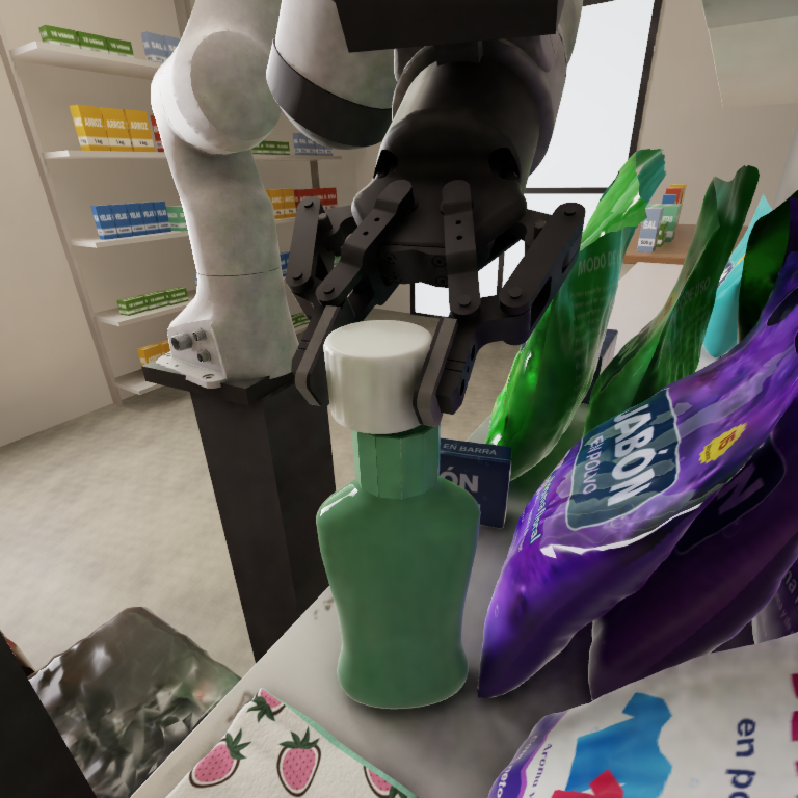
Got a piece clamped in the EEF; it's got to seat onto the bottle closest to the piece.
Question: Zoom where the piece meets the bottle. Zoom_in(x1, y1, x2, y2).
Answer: zoom_in(300, 260, 510, 470)
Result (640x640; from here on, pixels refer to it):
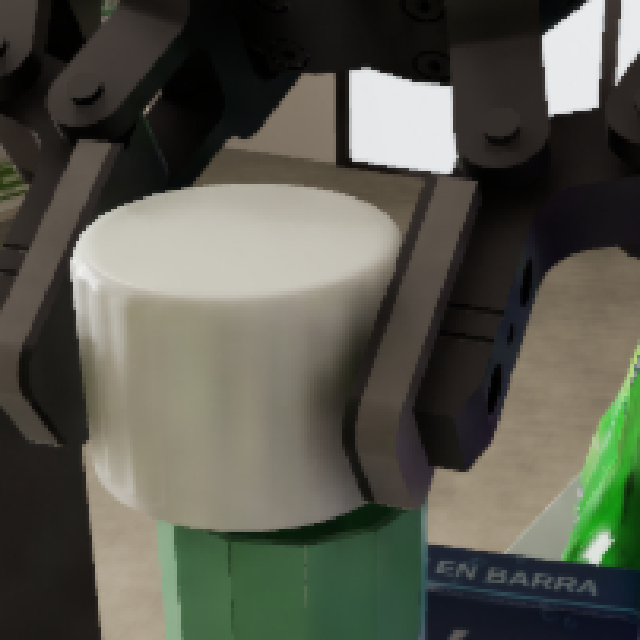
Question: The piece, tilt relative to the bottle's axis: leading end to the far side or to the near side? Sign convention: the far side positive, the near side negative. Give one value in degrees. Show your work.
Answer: If it were straight, the piece would be seen about 63° from end-on
It's seen about 60° from end-on
Its upper end leans 63 - 60 = 3° to the near side, so its leading end points to the far side
Final answer: +3
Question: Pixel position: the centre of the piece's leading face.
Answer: [250, 450]
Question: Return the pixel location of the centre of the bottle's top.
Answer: [292, 476]
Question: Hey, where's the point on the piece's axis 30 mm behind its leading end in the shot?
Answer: [238, 247]
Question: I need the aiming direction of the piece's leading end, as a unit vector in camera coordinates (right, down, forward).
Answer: [0.03, 0.87, 0.49]
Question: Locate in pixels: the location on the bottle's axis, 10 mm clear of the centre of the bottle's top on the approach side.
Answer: [290, 410]
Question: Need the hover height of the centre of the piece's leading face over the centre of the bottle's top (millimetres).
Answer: 3.2 mm
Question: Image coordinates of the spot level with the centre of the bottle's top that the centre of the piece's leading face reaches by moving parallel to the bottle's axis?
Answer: [251, 470]
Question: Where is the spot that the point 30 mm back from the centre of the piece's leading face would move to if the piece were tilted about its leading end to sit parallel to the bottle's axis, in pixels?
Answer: [240, 241]
